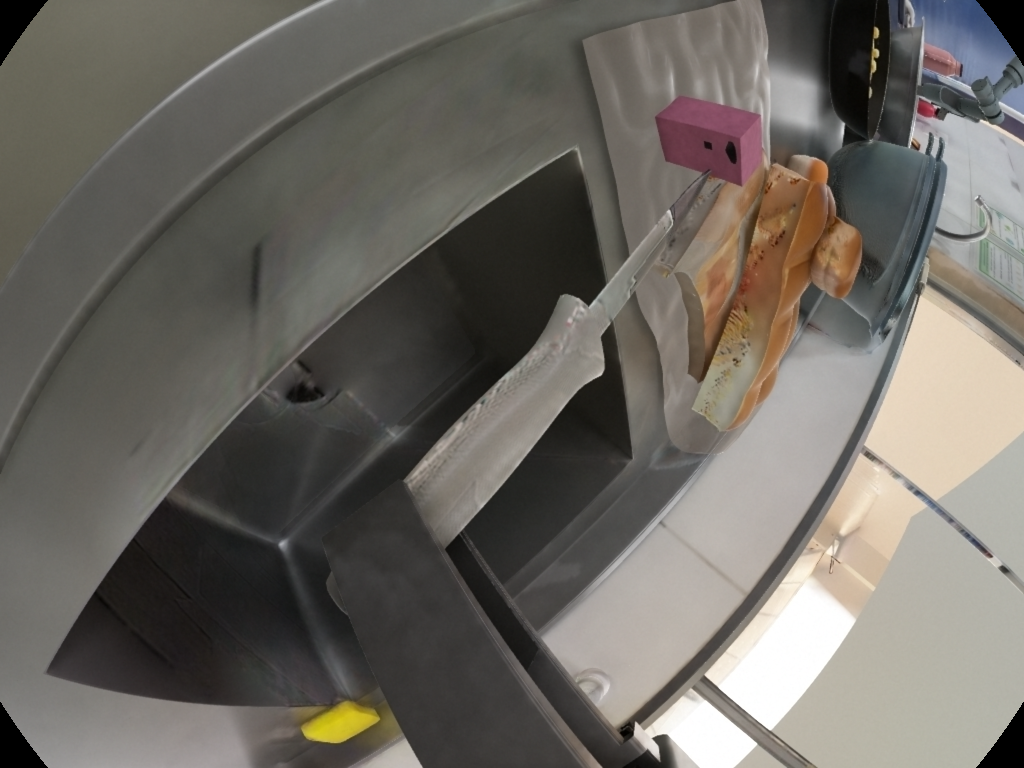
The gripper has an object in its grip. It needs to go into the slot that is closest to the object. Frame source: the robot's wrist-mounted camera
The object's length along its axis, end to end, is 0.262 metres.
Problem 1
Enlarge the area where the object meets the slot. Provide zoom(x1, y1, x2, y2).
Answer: zoom(680, 130, 780, 230)
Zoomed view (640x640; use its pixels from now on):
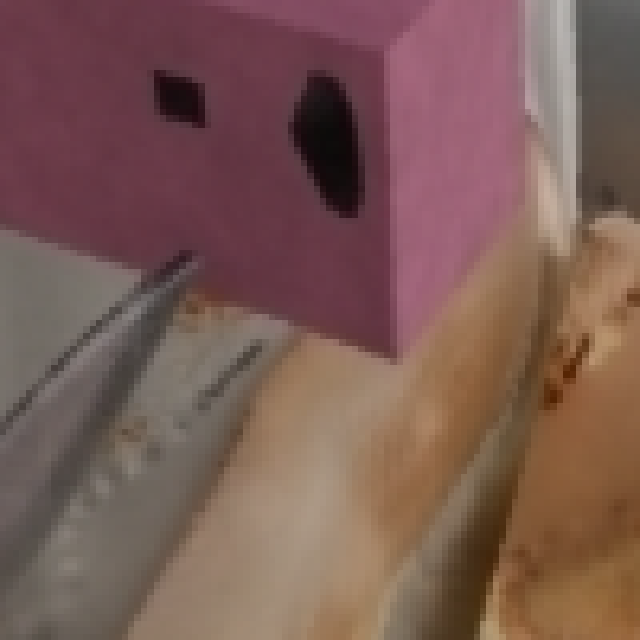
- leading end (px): (191, 263)
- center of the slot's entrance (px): (325, 143)
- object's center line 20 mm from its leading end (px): (117, 353)
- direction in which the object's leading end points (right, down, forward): [0.62, -0.71, 0.32]
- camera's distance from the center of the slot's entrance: 26.4 cm
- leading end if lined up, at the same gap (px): (228, 252)
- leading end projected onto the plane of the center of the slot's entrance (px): (289, 154)
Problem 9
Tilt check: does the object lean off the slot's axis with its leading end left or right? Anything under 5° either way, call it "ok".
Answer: ok
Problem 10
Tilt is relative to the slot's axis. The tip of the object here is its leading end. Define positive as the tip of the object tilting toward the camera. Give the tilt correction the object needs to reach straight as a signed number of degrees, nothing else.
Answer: 15.0
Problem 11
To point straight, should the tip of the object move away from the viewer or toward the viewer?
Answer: toward
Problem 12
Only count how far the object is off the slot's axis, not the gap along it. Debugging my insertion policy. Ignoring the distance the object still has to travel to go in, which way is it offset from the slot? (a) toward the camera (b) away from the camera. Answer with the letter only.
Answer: b
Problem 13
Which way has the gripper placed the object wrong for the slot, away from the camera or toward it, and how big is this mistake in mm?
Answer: Away from the camera, 4 mm.
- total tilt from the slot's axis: 15.0°
